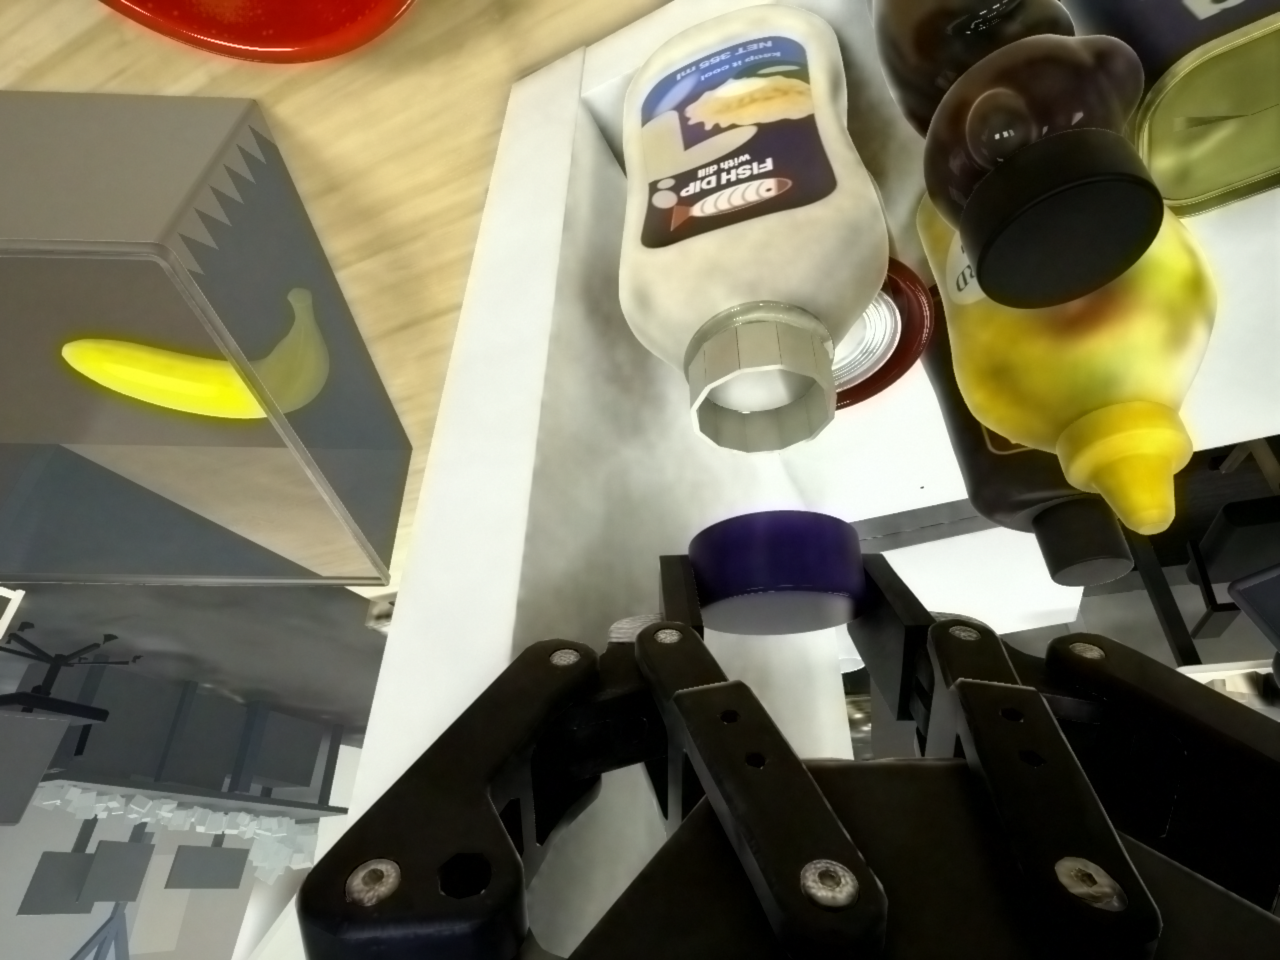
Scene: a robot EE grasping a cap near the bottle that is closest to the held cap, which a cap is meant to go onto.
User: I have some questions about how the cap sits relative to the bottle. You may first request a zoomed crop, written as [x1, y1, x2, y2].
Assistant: [650, 300, 1060, 710]
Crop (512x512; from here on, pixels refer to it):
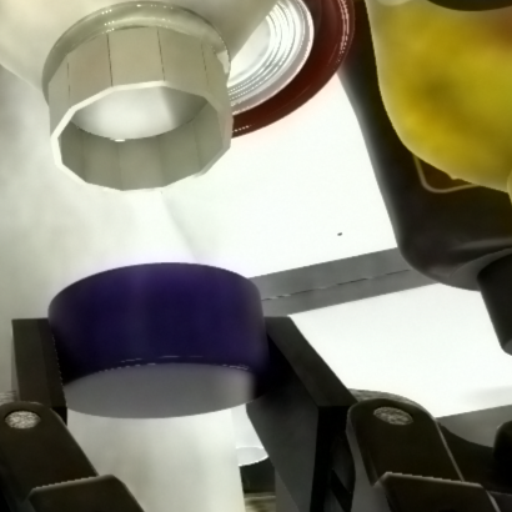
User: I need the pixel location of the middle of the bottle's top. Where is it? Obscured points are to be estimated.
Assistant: x=140, y=142
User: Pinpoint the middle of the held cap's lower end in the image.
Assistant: x=150, y=303
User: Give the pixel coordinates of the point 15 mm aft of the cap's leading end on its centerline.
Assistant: x=157, y=380
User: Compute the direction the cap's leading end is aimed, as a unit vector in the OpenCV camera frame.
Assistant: [-0.01, -0.90, 0.44]
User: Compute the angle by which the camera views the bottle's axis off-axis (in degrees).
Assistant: 53 deg
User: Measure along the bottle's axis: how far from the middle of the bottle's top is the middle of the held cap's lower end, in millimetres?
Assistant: 30.1 mm
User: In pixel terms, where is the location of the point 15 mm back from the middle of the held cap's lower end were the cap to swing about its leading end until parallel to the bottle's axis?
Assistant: x=158, y=377
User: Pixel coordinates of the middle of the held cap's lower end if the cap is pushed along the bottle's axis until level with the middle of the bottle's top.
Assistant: x=136, y=177
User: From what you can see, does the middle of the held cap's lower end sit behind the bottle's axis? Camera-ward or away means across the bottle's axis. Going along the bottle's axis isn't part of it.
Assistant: yes
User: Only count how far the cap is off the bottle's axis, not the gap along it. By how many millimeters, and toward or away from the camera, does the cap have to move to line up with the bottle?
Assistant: 11.5 mm toward the camera.
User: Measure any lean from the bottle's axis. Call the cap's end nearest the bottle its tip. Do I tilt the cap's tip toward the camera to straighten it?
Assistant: No.
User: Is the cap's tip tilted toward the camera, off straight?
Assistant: Yes.
